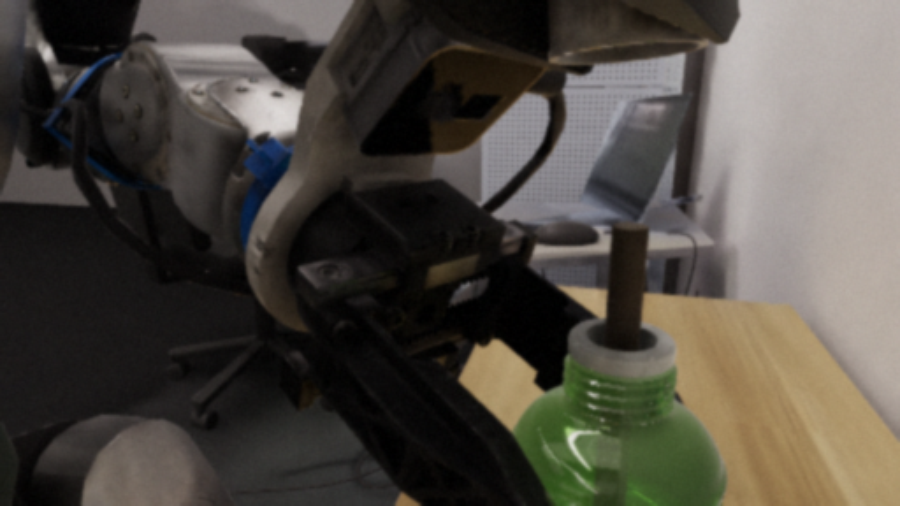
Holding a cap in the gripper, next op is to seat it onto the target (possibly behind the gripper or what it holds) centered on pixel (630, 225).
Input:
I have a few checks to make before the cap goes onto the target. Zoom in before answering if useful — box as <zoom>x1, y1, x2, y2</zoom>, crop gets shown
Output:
<zoom>420, 0, 770, 350</zoom>
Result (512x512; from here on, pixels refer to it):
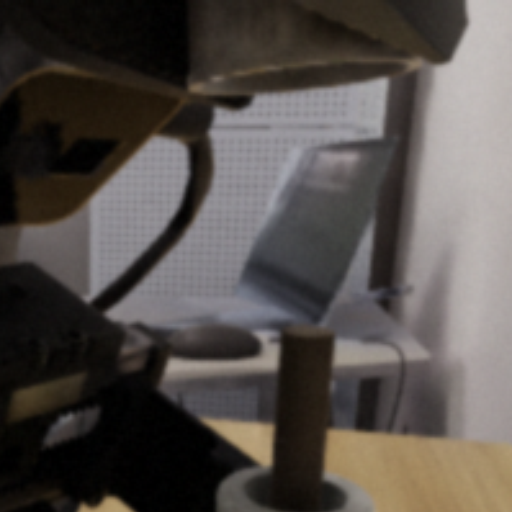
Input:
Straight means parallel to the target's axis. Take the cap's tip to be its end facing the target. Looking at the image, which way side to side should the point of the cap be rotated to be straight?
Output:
Left
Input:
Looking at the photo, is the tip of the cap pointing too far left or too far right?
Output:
It's pointing too far right.
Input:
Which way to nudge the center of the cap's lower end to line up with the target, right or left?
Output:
Right
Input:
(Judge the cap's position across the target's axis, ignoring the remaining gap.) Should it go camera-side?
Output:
Yes.
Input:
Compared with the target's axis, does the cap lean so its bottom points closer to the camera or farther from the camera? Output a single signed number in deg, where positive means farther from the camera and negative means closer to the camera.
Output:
-5.0
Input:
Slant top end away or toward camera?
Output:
toward
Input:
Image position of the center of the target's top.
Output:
[307, 330]
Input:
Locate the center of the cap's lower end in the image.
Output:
[300, 79]
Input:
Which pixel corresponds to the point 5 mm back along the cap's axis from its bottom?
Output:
[300, 37]
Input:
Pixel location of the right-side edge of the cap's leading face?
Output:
[421, 66]
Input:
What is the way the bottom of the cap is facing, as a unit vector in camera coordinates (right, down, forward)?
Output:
[0.07, 0.98, 0.18]
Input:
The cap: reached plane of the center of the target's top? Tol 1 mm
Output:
No
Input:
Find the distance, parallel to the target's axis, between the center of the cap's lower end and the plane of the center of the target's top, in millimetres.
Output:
31.5 mm
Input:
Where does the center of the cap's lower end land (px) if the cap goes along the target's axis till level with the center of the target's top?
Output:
[283, 323]
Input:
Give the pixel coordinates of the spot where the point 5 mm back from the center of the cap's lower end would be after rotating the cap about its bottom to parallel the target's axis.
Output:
[303, 36]
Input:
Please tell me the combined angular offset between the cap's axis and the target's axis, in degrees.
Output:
7.1°
